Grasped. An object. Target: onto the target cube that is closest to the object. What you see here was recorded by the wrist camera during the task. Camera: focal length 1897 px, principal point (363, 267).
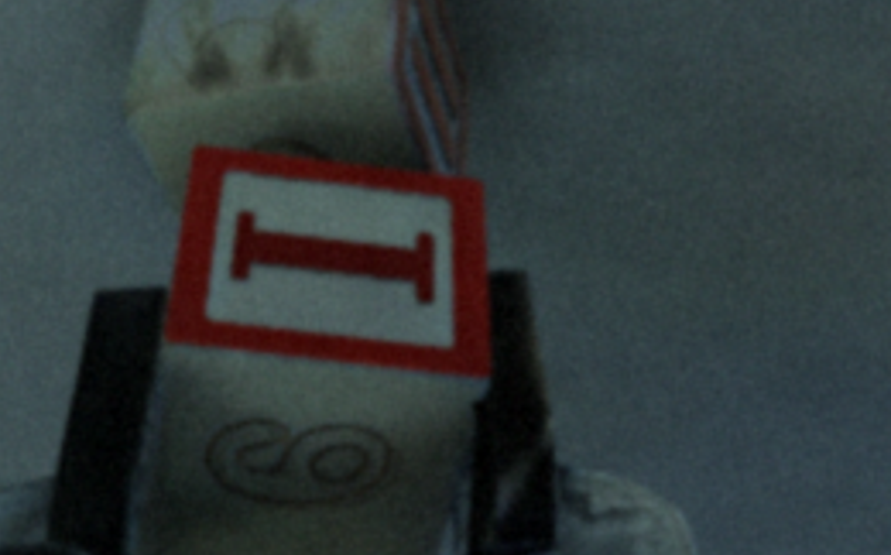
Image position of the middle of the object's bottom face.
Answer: (317, 273)

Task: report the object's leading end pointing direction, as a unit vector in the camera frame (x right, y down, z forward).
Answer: [0.01, -0.65, 0.76]

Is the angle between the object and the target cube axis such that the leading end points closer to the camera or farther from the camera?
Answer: farther

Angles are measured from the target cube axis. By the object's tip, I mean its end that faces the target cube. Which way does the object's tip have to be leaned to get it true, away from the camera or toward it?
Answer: Toward

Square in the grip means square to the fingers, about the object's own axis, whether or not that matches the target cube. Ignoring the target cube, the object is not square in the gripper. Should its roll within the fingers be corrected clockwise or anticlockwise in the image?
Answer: Anticlockwise

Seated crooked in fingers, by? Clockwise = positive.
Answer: +9.3°

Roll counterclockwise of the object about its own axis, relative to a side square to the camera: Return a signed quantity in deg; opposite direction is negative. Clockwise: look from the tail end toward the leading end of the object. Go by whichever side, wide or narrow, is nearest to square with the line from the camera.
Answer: -6.5

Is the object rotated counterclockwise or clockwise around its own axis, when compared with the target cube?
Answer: clockwise

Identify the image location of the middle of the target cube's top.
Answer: (297, 192)

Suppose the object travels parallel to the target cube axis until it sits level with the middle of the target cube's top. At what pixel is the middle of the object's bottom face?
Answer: (326, 201)

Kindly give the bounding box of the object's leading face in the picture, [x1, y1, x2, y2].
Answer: [164, 138, 483, 394]

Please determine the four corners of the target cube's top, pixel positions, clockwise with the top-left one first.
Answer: (119, 111), (396, 64), (465, 268), (212, 304)

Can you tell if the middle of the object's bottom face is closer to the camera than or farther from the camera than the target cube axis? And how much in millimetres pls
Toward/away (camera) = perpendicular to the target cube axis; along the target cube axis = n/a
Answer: 0.9 mm farther

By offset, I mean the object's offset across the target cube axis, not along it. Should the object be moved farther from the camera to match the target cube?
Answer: No

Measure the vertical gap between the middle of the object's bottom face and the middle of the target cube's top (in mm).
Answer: 11.0

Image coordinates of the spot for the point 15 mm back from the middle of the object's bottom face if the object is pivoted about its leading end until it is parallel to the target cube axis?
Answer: (304, 381)
